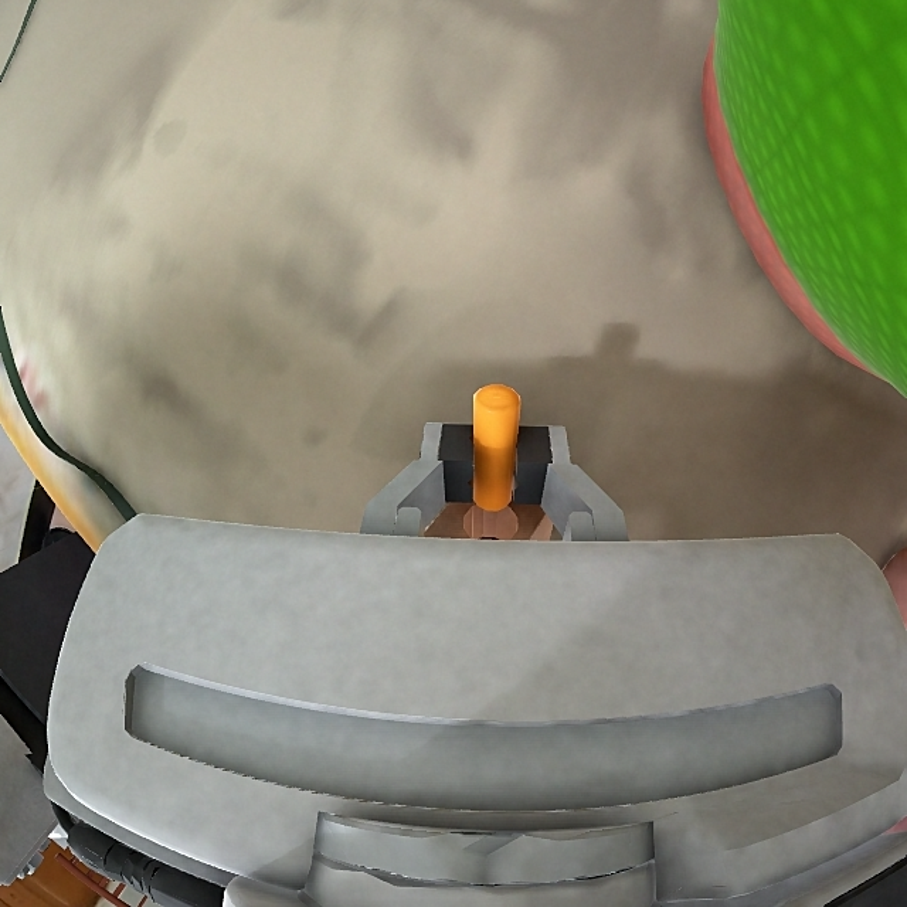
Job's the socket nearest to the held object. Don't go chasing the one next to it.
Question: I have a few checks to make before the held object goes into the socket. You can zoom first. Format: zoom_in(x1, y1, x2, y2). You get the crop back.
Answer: zoom_in(390, 370, 590, 570)
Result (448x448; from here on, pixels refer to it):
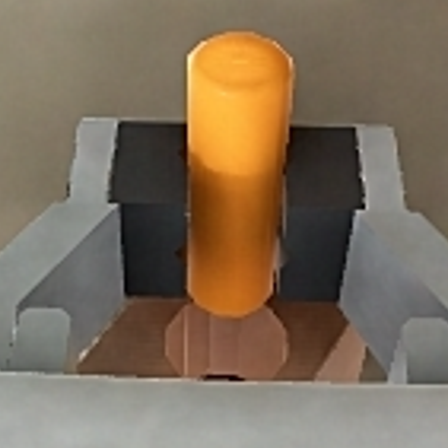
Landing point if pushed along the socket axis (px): [228, 296]
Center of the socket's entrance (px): [226, 342]

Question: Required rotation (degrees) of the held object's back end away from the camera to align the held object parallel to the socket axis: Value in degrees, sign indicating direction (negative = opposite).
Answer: +1
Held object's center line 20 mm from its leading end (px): [234, 194]
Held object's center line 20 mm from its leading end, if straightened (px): [235, 193]
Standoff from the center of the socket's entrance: 2 mm
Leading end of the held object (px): [229, 287]

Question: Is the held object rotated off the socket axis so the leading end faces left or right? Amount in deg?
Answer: 0 degrees
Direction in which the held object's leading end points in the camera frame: [0.03, 0.69, 0.72]

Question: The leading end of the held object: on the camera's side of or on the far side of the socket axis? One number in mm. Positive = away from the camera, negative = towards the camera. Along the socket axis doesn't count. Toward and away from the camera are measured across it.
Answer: +9
